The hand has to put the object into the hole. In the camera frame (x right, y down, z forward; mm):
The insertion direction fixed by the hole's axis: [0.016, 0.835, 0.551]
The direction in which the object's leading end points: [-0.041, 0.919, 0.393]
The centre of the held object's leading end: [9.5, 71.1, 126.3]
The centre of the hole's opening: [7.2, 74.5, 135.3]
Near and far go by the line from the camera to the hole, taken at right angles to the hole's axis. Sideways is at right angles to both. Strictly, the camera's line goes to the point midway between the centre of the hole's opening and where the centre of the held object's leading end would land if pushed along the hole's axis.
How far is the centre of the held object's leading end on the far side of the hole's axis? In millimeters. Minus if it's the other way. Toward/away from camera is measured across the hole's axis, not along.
-5
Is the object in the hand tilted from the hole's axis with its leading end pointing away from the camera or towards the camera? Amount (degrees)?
towards, 11 deg
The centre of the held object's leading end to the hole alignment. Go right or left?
left
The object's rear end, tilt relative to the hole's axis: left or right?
right
